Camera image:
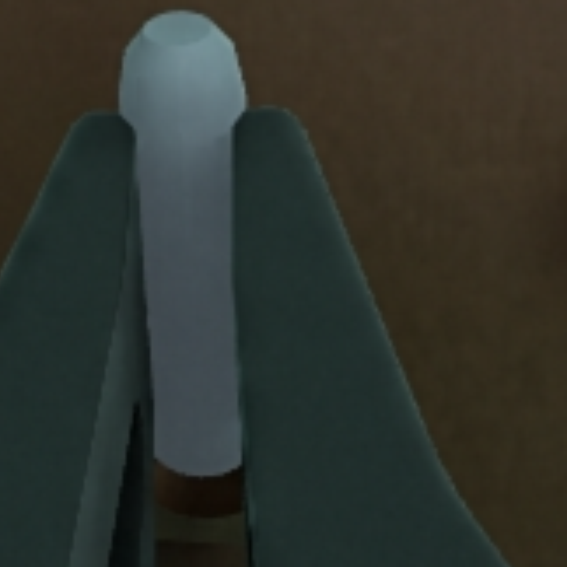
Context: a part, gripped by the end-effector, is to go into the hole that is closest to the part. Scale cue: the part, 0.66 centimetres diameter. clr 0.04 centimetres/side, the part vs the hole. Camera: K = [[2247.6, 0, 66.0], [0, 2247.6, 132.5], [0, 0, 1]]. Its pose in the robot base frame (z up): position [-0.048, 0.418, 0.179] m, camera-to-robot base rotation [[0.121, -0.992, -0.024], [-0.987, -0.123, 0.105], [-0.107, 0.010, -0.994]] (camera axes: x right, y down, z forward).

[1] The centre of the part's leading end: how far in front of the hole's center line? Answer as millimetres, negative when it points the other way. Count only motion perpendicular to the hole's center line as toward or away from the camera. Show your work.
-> Leading end at (204, 444), hole at (210, 480)
Gap along the axis ≈ 2.4 mm
Pushed straight in, it lands at (206, 478)
Its miss has a component of 1.8 px away from the viewer
Scale that way ≈ 9.81 px/mm
Offset = 1.8 / 9.81 = 0.2 mm
So: -0.2
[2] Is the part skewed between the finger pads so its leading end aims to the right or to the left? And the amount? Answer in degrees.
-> 1° right
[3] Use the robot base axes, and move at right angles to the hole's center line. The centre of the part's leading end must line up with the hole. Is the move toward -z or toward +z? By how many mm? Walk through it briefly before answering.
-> Move to the right ≈ 0.2 mm, along [0.18, -0.98, -0.05]
Move away from the viewer ≈ -0.2 mm, along [0.42, 0.13, -0.90]
z: 0.2 × -0.05 + -0.2 × -0.9 = 0.2 mm
So: 0.2 mm +z
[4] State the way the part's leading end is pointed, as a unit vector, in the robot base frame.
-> [-0.84, -0.13, -0.52]
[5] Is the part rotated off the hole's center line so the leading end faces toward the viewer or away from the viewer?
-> Away
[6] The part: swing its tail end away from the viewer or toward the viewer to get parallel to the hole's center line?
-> Away
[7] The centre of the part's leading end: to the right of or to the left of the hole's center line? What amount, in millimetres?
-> 0.2 mm left
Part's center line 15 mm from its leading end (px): (190, 234)
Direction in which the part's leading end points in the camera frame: [0.08, 0.85, 0.53]
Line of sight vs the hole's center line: 55°
